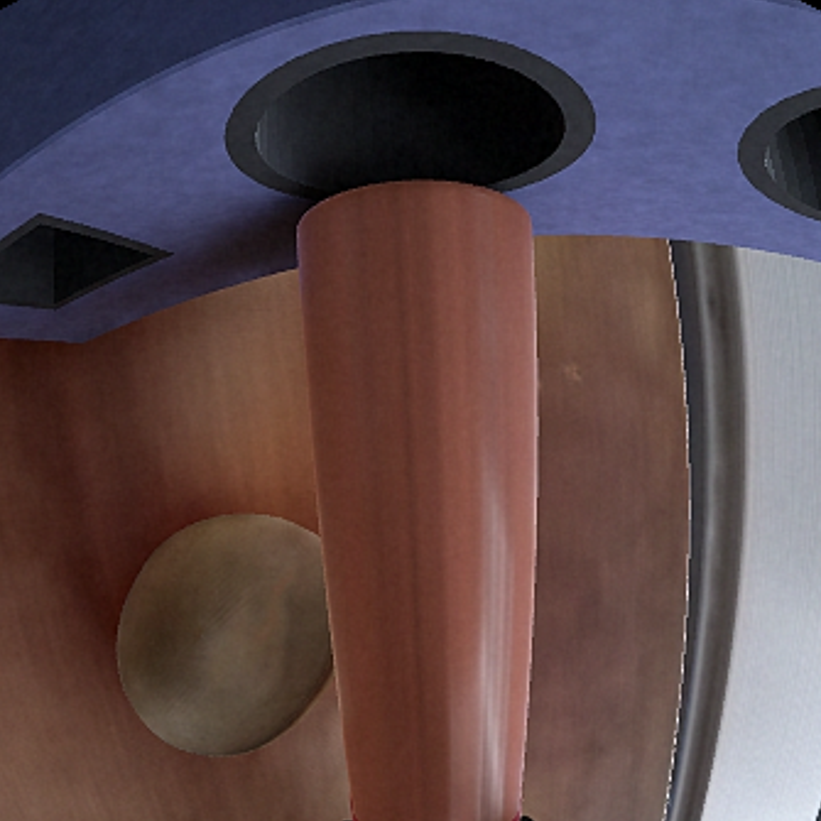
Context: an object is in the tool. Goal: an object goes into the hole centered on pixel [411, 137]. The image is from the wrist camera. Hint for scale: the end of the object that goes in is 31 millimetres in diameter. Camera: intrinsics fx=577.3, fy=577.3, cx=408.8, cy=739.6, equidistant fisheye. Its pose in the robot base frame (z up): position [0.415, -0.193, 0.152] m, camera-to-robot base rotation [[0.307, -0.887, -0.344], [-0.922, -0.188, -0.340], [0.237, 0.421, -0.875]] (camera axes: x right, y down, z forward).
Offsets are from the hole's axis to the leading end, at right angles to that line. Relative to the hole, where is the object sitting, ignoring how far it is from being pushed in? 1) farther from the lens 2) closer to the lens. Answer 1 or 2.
1

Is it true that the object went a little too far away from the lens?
Yes

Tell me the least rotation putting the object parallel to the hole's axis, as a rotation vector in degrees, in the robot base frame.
[-2, 6, -1]

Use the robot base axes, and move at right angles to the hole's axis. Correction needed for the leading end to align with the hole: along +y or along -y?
+y

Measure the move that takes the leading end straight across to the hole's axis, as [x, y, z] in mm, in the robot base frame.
[-1.8, 4.5, 18.5]

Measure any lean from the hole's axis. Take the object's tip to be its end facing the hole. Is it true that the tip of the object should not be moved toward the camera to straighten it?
Yes

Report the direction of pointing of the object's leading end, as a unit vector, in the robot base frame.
[0.92, 0.38, 0.11]

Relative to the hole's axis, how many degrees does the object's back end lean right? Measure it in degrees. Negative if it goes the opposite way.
-1

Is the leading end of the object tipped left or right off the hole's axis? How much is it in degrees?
Right, 1°

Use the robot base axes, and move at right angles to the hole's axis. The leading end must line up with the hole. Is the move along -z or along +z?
+z

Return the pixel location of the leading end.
x=413, y=215

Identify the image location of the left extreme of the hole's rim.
x=260, y=156

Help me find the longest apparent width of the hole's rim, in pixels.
310 px

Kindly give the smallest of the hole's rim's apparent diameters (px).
143 px

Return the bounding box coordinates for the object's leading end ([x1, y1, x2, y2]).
[297, 175, 529, 244]

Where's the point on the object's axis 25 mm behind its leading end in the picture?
x=421, y=380

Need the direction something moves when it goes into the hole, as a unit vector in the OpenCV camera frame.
[-0.06, -0.89, -0.45]

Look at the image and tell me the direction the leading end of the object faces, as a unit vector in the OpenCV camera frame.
[-0.05, -0.84, -0.54]

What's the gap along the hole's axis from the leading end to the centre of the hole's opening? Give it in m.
0.0017 m

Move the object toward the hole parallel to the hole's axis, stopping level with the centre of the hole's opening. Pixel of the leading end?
x=412, y=205

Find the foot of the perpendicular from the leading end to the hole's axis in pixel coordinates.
x=412, y=148
